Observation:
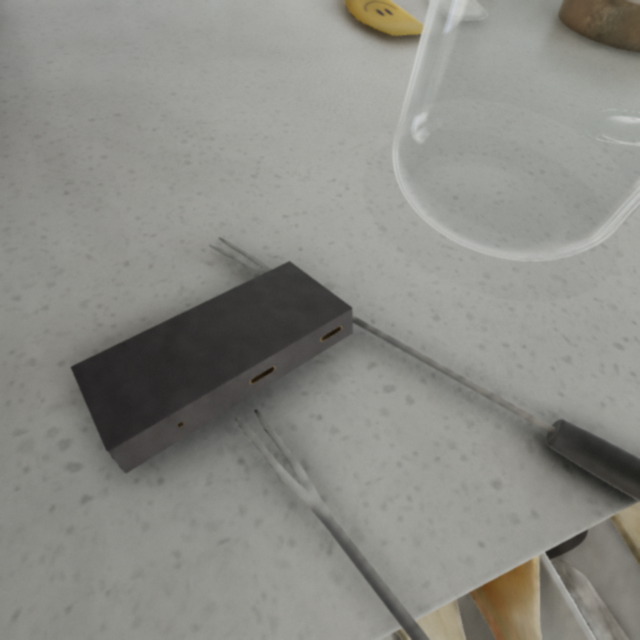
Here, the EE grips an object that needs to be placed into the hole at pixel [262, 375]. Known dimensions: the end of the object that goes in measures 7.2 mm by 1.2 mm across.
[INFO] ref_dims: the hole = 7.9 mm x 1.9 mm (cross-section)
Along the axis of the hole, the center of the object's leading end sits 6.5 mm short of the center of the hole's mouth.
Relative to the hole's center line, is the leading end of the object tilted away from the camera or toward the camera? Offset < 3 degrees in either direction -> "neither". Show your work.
If it were straight, the object would be seen about 55° from end-on
It's seen about 57° from end-on
Its back end leans 57 - 55 = 2° away from the camera, so its leading end points toward the camera
Answer: neither
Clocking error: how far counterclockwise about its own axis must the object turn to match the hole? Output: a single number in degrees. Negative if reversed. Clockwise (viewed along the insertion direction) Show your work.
Across its leading end, its midline runs from [234, 419] to [257, 409]
Matched to the hole, that would run from [234, 421] to [256, 407]
So it's rolled about 17° clockwise
Answer: 17
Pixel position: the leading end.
[246, 414]
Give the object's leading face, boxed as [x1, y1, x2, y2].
[234, 409, 257, 419]
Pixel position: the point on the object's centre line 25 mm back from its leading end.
[301, 485]
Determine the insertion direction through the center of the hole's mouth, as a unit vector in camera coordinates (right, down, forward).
[-0.61, -0.51, 0.61]
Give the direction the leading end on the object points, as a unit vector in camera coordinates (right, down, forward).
[-0.62, -0.53, 0.58]
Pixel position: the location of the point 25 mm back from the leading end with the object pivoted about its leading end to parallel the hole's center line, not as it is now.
[300, 484]
